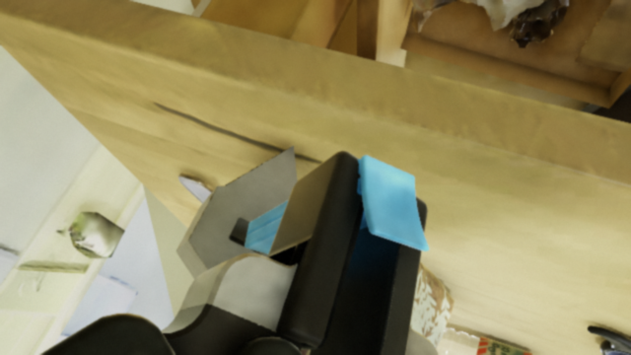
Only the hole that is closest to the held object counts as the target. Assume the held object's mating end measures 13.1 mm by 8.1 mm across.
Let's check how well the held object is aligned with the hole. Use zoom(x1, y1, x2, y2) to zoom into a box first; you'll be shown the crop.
zoom(210, 200, 320, 310)
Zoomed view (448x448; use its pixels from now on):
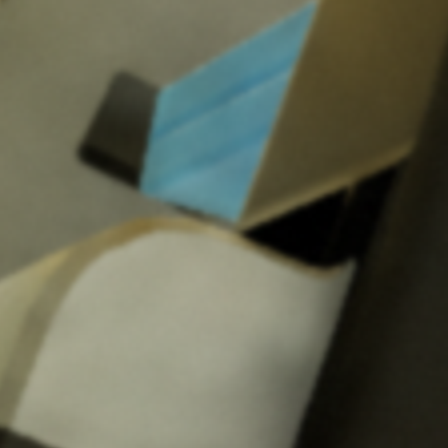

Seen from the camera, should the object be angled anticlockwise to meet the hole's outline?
No

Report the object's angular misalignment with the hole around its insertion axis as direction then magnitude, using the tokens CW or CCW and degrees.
CCW 12

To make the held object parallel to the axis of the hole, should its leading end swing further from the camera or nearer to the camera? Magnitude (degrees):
further, 10°

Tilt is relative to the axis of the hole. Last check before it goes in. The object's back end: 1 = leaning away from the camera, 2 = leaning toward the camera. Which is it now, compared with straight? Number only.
1

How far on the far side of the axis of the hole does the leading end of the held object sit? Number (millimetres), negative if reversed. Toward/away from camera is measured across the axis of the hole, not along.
-3

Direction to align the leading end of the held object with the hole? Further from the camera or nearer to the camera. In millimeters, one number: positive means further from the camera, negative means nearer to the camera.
3
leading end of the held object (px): (226, 165)
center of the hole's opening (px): (165, 147)
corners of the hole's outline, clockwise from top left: (117, 67), (254, 137), (213, 227), (73, 157)
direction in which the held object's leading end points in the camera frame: [-0.52, 0.32, 0.79]
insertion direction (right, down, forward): [-0.39, 0.25, 0.89]
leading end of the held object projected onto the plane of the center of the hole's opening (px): (144, 197)
